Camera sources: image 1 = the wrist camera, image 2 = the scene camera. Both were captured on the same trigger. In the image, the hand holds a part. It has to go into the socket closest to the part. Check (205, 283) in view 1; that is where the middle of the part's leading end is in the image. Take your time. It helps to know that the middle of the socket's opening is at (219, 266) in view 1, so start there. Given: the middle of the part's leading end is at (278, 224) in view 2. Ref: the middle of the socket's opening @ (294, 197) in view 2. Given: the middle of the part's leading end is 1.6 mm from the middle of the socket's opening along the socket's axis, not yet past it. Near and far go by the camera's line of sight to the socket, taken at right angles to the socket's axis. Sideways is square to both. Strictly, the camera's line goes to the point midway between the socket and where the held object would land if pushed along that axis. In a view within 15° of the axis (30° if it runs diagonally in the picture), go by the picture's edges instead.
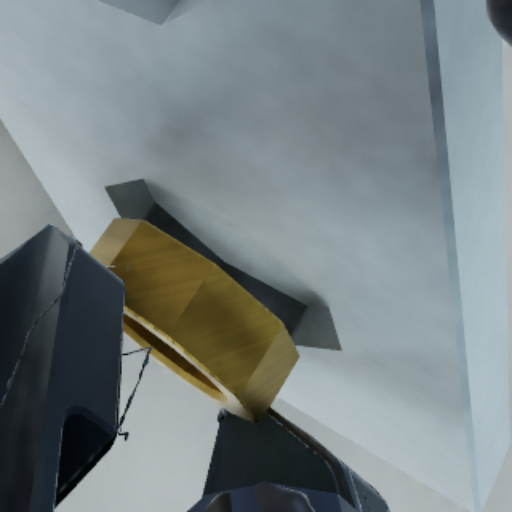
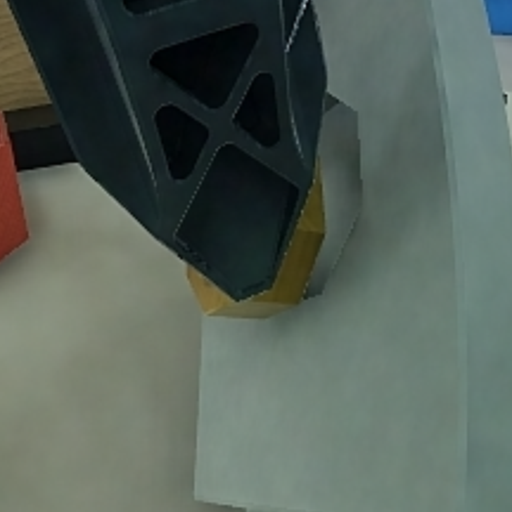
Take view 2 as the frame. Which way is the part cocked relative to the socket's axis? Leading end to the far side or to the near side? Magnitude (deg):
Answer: Near side, 2°
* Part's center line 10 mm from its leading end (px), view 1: (160, 351)
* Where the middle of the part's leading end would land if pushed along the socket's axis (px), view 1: (212, 273)
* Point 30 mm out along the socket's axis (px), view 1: (80, 491)
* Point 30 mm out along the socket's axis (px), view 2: (99, 155)
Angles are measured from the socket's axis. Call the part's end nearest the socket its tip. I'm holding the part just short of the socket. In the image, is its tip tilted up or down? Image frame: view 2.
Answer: Up
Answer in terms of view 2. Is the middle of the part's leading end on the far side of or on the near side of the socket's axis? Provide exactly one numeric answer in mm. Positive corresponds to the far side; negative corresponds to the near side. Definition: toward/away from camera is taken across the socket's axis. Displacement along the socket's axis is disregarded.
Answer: 0
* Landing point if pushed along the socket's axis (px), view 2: (287, 226)
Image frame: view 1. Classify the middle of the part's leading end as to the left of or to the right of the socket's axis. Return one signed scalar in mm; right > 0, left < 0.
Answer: 0
